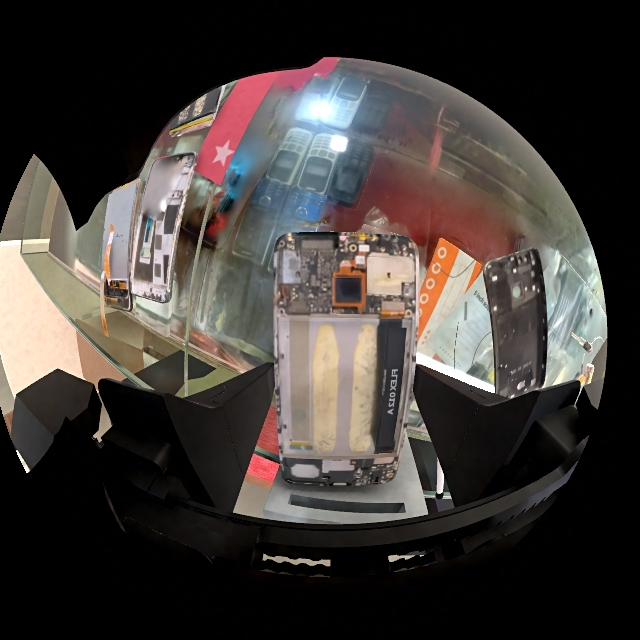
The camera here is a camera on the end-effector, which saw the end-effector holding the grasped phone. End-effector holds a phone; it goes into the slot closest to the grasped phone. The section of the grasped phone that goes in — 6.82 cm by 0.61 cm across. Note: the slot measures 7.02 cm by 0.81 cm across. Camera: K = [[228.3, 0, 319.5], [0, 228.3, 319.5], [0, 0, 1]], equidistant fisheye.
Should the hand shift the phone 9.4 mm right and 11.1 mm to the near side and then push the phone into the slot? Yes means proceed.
No. Tilt the phone's rear end 6° right and 7° to the near side, pivoting on its leading end. Roll it 5° clockwise, as seen from its rear end. Then make that move, and push it straight in.
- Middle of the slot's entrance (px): (348, 506)
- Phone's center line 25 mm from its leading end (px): (340, 452)
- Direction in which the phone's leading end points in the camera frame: [-0.01, 1.00, 0.07]
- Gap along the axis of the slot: 8.3 mm
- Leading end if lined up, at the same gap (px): (350, 500)
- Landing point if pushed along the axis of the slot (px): (336, 490)
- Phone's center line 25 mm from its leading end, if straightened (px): (344, 456)
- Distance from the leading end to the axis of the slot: 14.5 mm
